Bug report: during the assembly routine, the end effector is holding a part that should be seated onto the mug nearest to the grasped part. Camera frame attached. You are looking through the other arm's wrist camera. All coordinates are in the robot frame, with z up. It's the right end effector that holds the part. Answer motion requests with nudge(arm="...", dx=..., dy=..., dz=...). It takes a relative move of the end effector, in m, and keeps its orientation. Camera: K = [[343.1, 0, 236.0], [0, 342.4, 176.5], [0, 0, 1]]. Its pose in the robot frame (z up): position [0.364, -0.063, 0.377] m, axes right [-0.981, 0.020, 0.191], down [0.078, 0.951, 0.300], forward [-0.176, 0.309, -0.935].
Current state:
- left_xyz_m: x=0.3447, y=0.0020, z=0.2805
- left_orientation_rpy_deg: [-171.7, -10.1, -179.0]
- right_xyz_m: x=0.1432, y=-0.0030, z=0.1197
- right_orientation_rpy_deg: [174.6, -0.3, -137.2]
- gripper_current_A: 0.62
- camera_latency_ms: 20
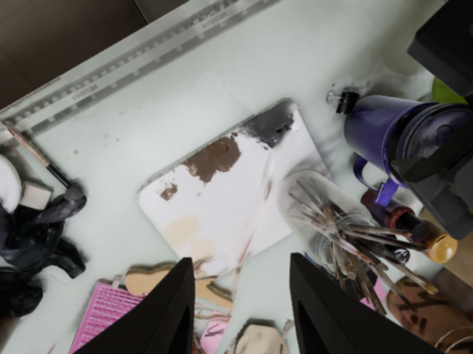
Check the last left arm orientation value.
[-171.7, -10.1, -179.0]
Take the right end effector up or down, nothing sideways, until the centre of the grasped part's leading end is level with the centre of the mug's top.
nudge(arm="right", dx=0.0000, dy=0.0000, dz=-0.0239)
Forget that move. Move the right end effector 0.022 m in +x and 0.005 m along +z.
nudge(arm="right", dx=0.0220, dy=0.0000, dz=0.0050)
